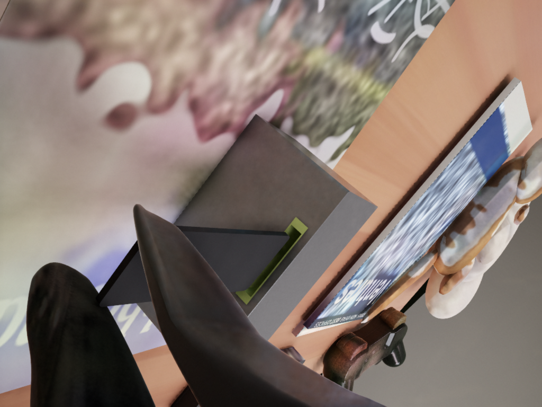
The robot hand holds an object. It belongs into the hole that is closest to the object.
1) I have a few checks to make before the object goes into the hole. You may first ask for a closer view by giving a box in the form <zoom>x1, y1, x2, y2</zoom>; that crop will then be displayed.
<zoom>50, 140, 300, 390</zoom>
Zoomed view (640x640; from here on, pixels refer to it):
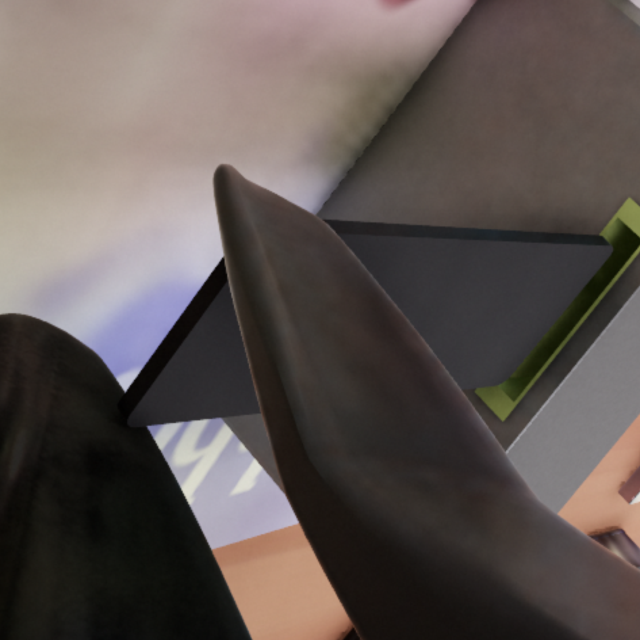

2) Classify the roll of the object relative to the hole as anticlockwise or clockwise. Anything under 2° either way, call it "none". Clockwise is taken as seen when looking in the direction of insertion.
Clockwise

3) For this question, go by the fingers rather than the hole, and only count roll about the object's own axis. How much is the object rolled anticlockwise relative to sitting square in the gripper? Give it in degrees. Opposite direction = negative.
1

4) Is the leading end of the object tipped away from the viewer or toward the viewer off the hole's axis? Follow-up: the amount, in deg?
6° toward

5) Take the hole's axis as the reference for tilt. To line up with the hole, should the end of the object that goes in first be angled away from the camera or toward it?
away
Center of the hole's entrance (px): [565, 310]
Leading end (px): [556, 311]
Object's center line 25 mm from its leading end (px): [447, 315]
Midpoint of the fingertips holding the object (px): [137, 252]
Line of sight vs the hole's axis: 25°
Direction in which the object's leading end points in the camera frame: [0.51, 0.07, 0.86]
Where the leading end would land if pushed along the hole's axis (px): [564, 312]
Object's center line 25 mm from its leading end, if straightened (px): [467, 302]
